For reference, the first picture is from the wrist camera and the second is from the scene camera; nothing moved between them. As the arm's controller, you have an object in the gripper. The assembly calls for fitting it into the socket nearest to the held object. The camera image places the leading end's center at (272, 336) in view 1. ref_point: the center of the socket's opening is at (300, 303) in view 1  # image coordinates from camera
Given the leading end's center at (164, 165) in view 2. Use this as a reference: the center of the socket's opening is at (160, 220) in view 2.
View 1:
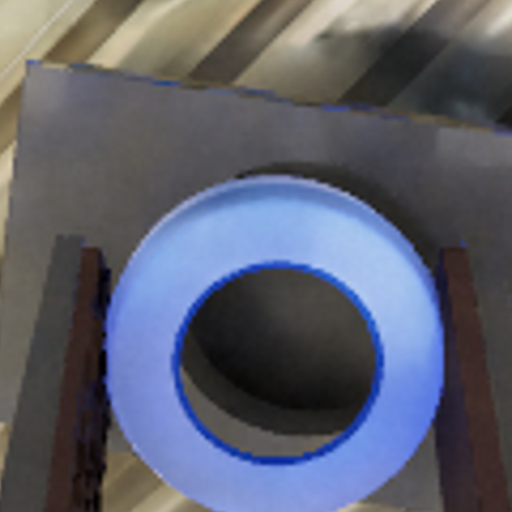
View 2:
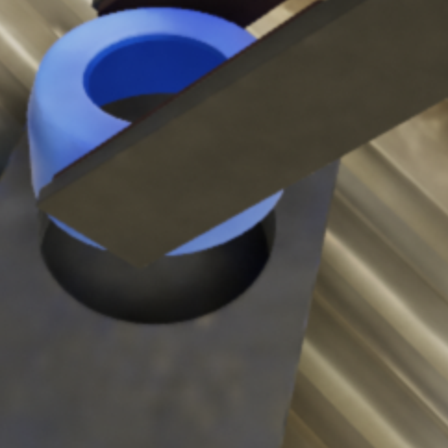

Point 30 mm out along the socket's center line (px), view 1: (270, 355)
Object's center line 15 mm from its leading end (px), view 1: (276, 356)
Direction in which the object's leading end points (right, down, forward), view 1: [-0.01, 0.09, 1.00]
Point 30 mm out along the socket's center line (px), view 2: (168, 130)
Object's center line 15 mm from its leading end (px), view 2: (162, 103)
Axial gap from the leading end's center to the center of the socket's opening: 21 mm
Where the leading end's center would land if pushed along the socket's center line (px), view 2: (159, 225)
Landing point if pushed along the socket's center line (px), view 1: (292, 302)
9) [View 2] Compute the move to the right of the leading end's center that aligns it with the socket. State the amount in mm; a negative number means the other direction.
0
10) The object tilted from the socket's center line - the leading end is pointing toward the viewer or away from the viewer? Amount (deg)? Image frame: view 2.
Toward, 11°
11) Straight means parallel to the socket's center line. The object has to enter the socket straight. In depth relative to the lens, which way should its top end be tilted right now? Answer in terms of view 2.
Toward the lens
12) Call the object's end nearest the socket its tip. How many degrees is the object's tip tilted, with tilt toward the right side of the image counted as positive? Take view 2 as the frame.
5°
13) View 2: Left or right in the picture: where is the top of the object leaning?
Left
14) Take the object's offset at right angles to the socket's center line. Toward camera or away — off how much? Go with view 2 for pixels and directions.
1 mm toward the camera.
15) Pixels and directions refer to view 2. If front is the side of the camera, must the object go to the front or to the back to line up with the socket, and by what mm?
To the back, 1 mm.
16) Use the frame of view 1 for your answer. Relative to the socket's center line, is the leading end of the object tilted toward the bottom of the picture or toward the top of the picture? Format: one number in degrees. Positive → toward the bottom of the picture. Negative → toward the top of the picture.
5
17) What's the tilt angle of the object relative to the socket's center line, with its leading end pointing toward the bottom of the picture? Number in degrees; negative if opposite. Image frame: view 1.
5
